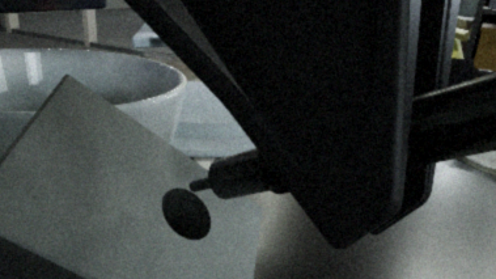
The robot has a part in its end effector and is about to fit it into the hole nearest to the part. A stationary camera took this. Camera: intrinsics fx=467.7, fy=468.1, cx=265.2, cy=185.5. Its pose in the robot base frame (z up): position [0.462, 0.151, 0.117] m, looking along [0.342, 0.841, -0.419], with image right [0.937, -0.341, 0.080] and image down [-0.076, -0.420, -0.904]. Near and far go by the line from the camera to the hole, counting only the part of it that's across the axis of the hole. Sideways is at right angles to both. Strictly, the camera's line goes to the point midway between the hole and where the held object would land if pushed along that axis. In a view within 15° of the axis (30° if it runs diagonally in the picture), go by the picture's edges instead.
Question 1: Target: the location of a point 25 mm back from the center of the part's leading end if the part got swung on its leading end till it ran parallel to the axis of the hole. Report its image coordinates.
[273, 116]

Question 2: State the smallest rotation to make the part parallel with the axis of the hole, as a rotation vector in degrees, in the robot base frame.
[-17, -9, 5]

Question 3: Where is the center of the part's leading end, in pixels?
[191, 187]

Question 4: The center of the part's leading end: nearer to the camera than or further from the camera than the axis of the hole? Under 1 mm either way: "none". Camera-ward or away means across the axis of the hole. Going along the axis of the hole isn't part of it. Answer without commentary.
none

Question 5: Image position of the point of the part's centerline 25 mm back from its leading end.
[288, 162]

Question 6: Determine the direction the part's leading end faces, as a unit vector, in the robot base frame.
[-0.52, 0.71, -0.47]

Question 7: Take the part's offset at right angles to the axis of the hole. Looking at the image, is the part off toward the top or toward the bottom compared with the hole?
It's off toward the top of the image.

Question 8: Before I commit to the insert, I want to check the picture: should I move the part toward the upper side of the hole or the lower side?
Move it toward the lower side in the picture.

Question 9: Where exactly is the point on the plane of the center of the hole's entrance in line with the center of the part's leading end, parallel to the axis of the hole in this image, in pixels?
[175, 200]

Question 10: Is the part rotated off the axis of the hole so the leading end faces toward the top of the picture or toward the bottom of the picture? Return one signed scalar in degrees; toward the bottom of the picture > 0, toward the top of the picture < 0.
-18

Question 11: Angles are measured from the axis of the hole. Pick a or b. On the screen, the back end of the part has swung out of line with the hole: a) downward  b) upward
a

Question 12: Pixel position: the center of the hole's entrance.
[187, 213]

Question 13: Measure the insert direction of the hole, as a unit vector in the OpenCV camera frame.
[-0.66, 0.49, 0.56]
